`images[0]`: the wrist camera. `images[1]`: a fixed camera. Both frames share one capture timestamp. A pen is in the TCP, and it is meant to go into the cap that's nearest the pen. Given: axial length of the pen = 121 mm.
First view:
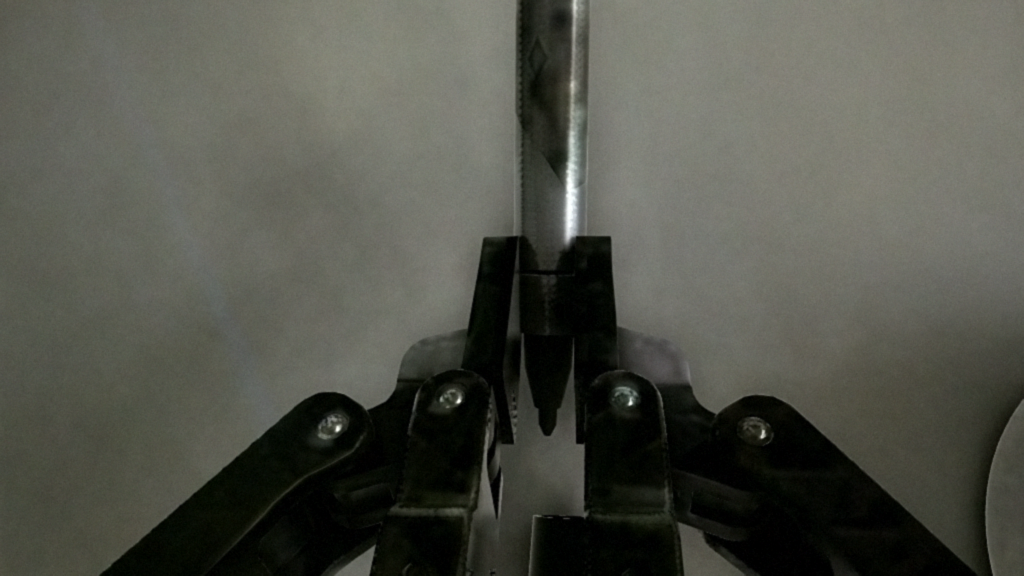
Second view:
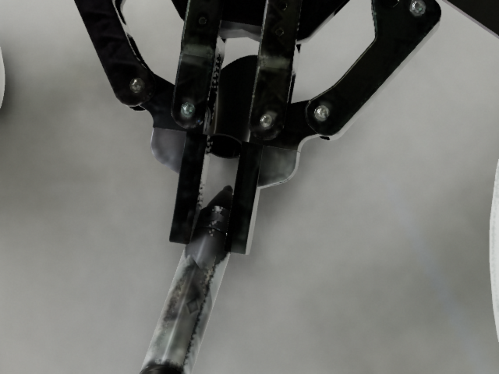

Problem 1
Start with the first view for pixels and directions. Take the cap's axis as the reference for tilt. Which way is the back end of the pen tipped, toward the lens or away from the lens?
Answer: Toward the lens
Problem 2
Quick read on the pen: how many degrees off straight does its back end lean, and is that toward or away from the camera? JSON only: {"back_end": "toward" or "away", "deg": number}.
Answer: {"back_end": "toward", "deg": 23}
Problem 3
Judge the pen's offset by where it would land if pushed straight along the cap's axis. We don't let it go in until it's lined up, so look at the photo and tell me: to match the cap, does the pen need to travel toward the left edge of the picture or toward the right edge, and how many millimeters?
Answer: Toward the right edge, 5.3 mm
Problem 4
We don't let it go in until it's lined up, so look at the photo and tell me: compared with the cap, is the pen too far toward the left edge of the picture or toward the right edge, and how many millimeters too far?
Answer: Toward the left edge, 5.3 mm
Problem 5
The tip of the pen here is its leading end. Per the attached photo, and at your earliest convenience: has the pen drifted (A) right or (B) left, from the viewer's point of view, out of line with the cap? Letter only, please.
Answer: B
